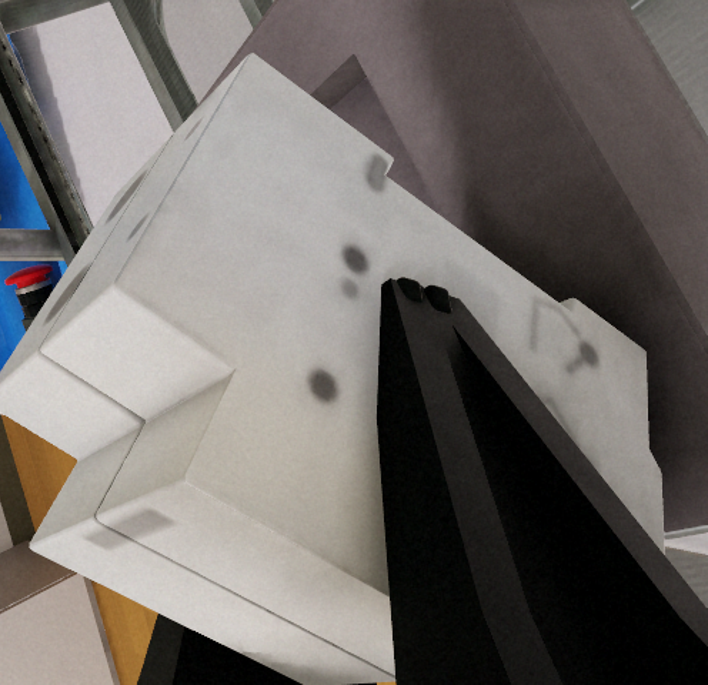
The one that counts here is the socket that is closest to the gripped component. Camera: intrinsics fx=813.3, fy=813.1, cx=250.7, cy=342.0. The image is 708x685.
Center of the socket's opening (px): (382, 283)
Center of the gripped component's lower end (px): (378, 269)
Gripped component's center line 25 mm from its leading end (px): (345, 419)
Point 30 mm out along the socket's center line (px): (258, 330)
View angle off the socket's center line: 44.1°
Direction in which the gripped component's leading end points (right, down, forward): [0.25, -0.78, 0.57]
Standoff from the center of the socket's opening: 25.7 mm
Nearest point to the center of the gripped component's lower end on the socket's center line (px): (278, 322)
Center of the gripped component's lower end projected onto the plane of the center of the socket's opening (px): (487, 229)
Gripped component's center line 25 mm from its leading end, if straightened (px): (240, 319)
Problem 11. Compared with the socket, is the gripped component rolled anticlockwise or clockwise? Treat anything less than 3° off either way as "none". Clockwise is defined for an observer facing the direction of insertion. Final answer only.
none
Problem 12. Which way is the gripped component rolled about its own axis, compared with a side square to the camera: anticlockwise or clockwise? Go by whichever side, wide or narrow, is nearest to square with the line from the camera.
Clockwise
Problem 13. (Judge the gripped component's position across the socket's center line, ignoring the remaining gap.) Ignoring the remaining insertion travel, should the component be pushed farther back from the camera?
Yes.
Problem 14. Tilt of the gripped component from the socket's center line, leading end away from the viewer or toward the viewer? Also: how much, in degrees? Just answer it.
13.1° away
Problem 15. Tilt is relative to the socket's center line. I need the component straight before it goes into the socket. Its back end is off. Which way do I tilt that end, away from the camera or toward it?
Away from the camera.
